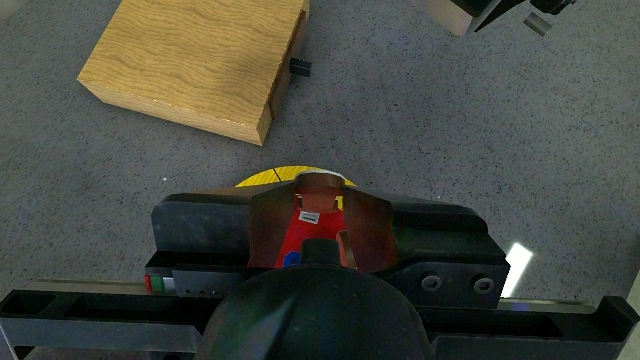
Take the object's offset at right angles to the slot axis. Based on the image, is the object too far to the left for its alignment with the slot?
No

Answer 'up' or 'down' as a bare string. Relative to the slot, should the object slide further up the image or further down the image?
down

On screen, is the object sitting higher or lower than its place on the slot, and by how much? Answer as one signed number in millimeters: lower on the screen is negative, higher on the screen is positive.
+3 mm

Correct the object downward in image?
Yes

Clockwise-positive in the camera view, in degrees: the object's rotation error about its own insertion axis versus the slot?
-12°

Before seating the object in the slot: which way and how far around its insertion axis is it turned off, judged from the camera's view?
counterclockwise 12°
